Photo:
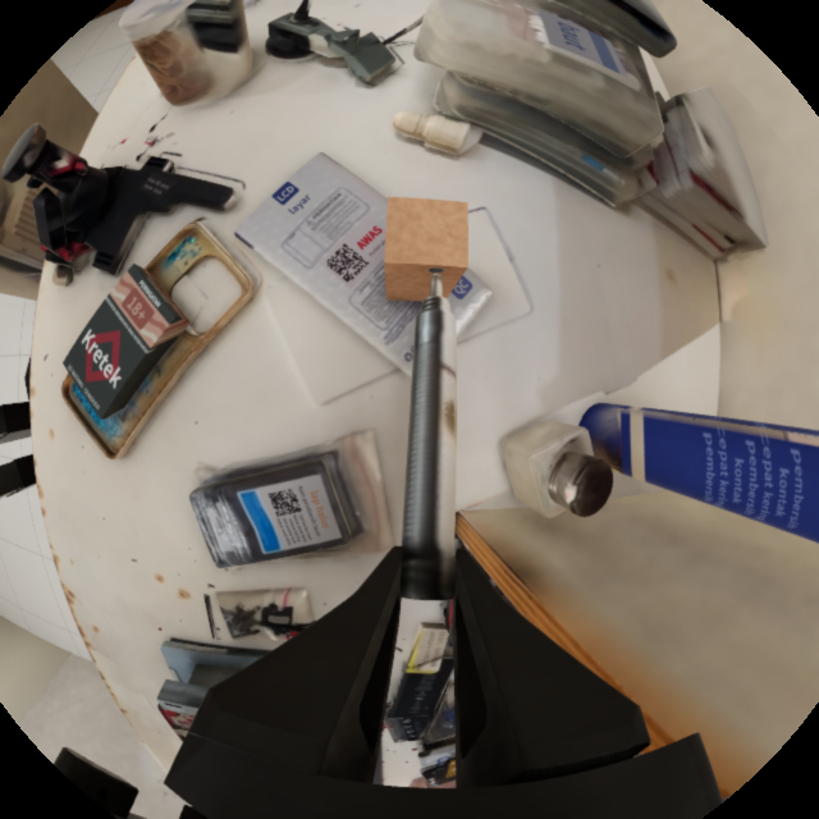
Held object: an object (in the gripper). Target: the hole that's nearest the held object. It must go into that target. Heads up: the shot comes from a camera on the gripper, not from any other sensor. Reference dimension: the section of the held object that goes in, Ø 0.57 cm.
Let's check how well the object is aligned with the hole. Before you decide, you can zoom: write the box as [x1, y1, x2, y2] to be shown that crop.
[360, 220, 490, 350]
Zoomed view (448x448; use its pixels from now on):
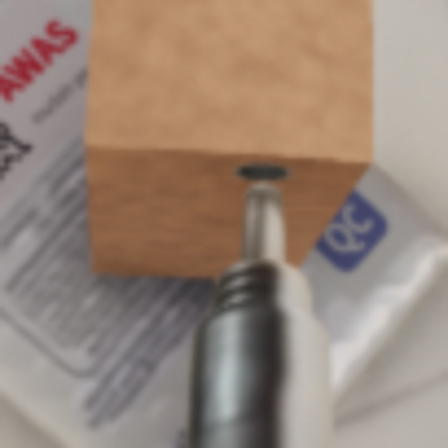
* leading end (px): (263, 196)
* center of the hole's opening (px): (262, 172)
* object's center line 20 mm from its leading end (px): (261, 308)
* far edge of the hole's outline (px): (262, 180)
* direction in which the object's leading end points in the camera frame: [0.06, -0.91, 0.40]
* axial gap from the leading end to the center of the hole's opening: 5 mm
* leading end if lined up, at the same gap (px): (262, 203)
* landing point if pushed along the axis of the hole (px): (264, 165)
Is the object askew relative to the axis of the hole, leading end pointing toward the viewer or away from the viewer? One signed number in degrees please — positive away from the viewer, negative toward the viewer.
28
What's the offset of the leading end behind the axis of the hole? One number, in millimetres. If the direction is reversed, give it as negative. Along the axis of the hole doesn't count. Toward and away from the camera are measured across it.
-3
